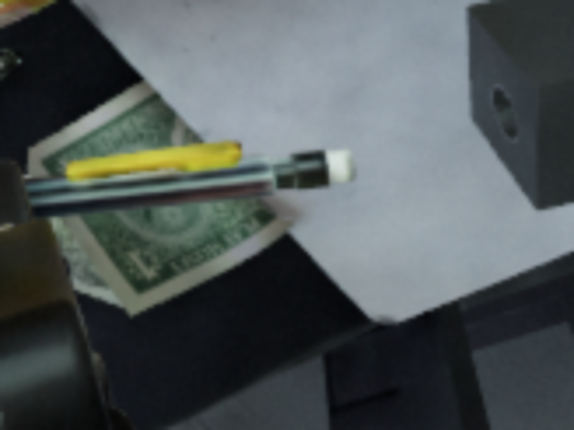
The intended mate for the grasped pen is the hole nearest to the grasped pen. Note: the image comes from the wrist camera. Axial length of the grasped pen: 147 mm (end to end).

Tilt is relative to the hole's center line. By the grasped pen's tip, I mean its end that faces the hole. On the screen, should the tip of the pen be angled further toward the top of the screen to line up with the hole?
Yes
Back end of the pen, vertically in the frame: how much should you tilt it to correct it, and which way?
6°, down
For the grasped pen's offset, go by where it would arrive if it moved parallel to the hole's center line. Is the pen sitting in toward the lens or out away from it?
out
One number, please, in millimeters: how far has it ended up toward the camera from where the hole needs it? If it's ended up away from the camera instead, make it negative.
-4 mm
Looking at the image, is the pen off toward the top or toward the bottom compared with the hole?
It's off toward the bottom of the image.
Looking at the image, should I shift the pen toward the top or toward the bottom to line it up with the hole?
Shift it toward the top of the image.
